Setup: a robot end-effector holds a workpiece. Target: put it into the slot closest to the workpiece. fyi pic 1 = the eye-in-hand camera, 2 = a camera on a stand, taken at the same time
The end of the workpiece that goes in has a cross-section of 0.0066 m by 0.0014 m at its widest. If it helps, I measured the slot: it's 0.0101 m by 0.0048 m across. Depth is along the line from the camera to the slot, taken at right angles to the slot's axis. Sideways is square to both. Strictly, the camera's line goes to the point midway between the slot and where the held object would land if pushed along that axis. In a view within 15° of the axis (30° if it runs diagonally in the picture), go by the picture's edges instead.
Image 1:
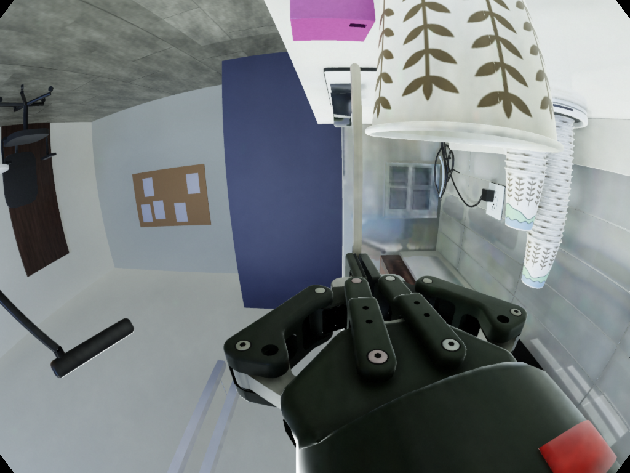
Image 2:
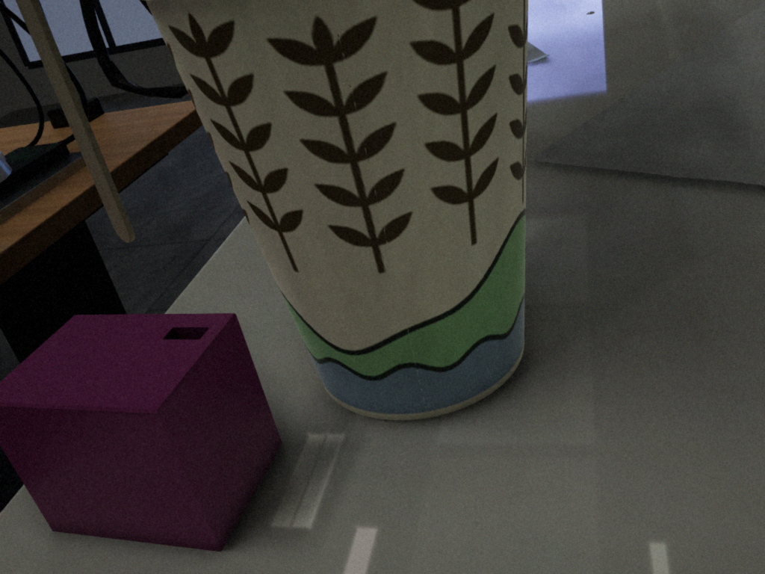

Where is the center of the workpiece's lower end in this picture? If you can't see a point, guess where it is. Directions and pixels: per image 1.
(354, 63)

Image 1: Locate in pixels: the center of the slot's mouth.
(357, 25)

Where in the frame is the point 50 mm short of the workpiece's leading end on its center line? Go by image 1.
(357, 144)

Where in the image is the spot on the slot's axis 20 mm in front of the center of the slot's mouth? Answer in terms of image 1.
(359, 54)

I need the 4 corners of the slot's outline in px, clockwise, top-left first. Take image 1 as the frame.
(350, 23), (367, 24), (365, 27), (348, 26)

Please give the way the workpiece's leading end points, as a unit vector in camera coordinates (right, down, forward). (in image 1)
[-0.03, -0.94, -0.33]

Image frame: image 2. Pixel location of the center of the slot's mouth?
(185, 333)

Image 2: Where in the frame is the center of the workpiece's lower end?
(128, 241)

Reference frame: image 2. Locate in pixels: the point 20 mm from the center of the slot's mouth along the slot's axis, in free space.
(155, 257)

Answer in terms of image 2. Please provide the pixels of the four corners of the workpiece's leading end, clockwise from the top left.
(119, 240), (125, 237), (138, 242), (132, 245)

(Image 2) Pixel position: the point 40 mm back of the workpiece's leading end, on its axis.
(47, 50)

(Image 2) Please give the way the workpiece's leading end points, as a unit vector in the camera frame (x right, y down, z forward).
[0.20, 0.85, 0.49]

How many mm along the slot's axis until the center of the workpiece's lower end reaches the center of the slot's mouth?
25.5 mm

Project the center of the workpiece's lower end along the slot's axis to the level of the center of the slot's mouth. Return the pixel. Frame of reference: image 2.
(170, 339)

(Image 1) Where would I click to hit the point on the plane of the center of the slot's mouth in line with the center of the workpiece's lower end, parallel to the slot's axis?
(352, 27)

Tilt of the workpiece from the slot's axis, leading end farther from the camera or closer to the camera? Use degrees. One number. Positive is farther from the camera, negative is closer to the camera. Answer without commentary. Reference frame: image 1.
-0.2

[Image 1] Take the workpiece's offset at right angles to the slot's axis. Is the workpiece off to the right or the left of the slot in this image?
The left

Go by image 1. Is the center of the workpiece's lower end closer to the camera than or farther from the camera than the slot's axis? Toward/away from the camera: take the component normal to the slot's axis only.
Farther

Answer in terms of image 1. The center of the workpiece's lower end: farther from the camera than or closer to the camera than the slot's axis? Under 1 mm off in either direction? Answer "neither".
Farther

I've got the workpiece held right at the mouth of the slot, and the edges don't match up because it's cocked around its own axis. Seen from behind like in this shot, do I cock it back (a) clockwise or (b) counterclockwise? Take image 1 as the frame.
b

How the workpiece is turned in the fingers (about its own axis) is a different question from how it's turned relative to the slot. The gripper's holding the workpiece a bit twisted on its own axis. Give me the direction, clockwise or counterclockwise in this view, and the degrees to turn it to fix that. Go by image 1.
Counterclockwise, 25.3°

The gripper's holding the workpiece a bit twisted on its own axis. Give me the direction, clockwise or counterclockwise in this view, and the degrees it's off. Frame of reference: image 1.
Clockwise, 25.3°

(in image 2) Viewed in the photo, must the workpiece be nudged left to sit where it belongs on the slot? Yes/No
No

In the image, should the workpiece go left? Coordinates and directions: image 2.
No
